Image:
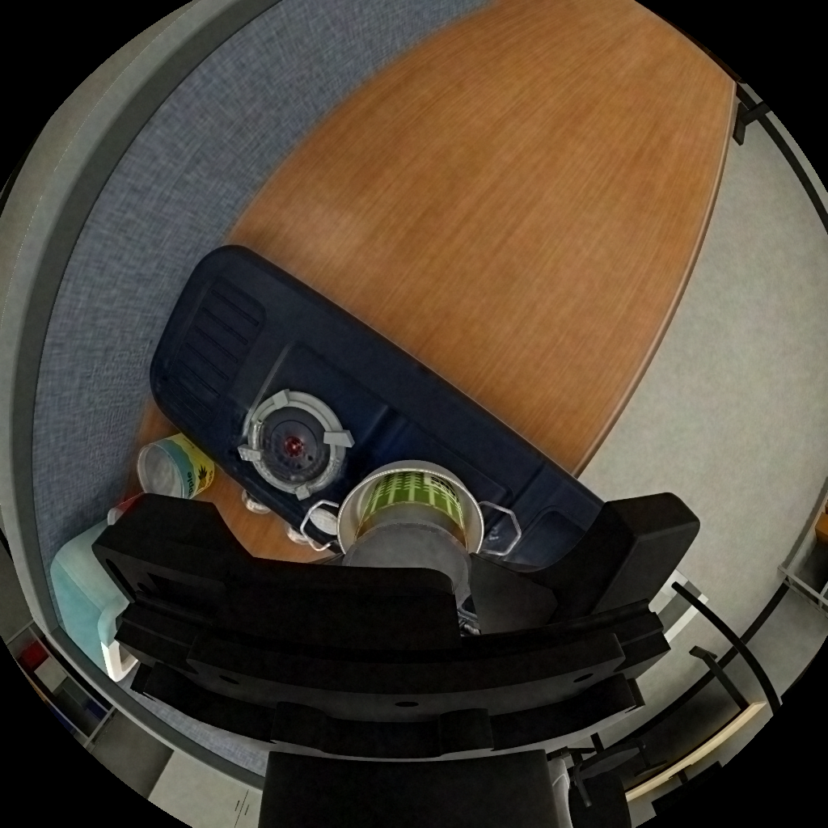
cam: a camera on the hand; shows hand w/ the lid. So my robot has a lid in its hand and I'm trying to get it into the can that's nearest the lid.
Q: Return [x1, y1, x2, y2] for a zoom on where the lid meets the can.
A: [300, 390, 530, 620]
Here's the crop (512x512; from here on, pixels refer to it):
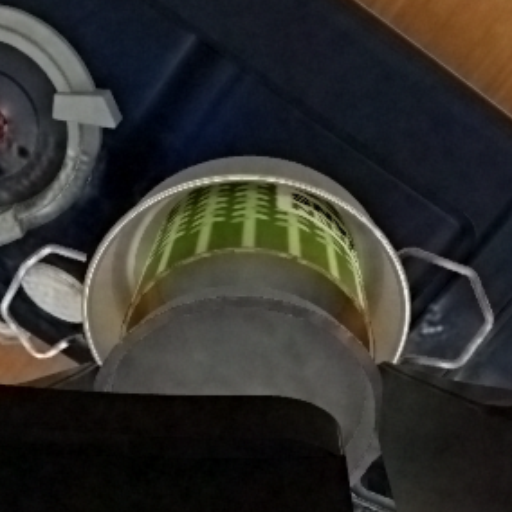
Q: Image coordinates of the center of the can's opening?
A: (246, 360)
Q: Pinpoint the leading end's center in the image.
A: (238, 398)
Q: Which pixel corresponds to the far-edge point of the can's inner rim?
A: (240, 450)
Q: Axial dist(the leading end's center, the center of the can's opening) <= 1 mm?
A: No
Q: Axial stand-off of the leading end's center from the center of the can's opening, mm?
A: 15.8 mm
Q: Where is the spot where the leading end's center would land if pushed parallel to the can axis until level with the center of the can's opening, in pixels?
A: (241, 360)
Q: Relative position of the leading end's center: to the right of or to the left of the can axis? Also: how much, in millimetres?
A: Left, 1.2 mm
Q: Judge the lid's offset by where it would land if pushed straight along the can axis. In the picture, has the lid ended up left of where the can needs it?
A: Yes
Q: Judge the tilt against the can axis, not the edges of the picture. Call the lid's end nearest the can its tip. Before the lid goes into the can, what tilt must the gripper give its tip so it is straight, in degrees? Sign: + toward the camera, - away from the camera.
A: +3.5°
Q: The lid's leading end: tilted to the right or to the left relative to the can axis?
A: Left
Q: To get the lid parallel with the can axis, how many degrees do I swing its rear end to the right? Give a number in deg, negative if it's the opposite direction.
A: -2.9
